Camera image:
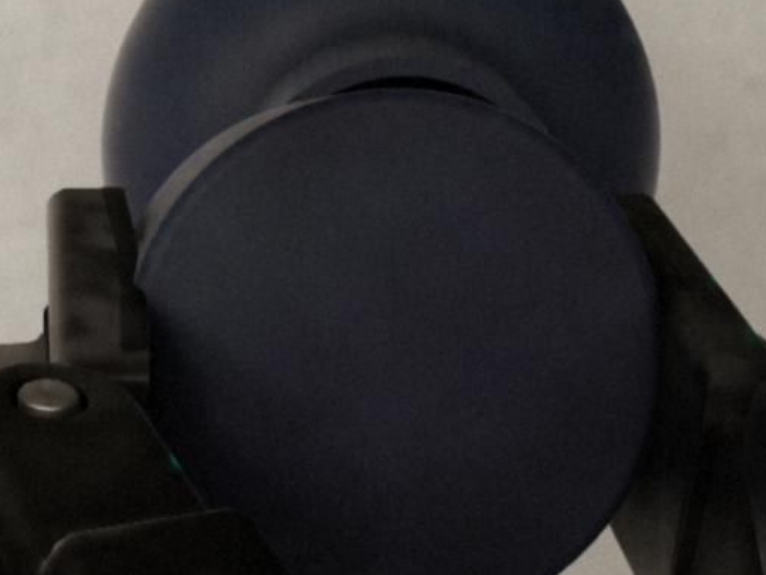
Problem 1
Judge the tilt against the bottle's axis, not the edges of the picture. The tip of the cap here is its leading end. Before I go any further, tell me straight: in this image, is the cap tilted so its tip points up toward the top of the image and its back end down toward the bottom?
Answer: No
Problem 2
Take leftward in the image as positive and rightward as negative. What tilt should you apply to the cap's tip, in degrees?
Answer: -6.1°
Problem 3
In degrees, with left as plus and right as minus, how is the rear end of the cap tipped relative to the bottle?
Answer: -6.1°
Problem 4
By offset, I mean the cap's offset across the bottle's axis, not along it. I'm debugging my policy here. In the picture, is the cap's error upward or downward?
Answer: Downward
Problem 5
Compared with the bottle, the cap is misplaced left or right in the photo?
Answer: Left
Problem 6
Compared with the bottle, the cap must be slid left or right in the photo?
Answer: Right
